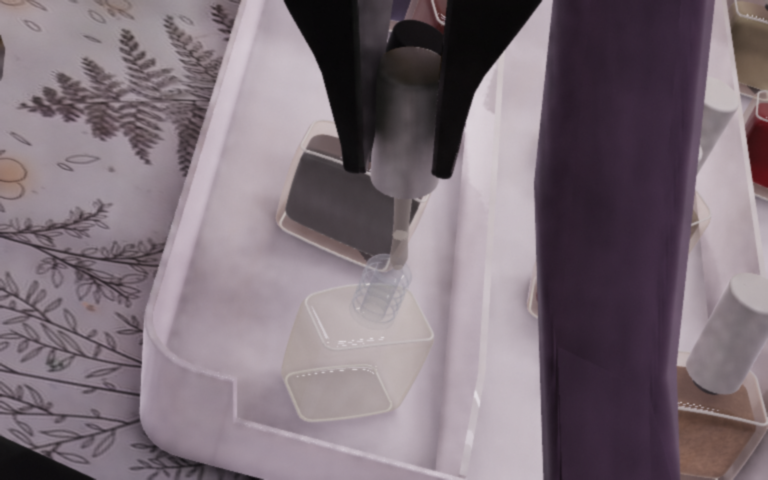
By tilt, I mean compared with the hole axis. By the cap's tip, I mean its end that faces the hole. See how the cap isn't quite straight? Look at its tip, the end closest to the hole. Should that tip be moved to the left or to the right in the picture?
Left

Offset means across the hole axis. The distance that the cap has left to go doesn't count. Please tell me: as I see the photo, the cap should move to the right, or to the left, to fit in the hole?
To the left

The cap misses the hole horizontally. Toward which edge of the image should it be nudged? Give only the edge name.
left
